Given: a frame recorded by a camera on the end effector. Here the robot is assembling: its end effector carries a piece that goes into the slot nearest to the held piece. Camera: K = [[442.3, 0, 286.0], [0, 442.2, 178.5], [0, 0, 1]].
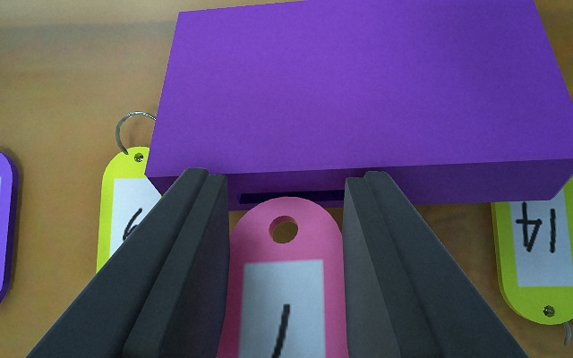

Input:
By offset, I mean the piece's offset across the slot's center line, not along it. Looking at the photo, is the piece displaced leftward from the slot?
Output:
Yes
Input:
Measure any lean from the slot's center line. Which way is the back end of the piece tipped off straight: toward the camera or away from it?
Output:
The back end is tipped away from the camera.
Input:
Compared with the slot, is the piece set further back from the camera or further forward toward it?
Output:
Further forward
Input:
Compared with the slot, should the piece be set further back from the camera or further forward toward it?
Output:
Further back
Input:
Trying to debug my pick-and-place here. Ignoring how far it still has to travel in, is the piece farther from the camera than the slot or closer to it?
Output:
Closer
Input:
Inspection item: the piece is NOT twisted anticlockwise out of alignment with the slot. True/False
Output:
False
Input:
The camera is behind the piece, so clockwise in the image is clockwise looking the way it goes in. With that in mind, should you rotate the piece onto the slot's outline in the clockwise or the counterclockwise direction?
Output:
Rotate it in the clockwise direction.
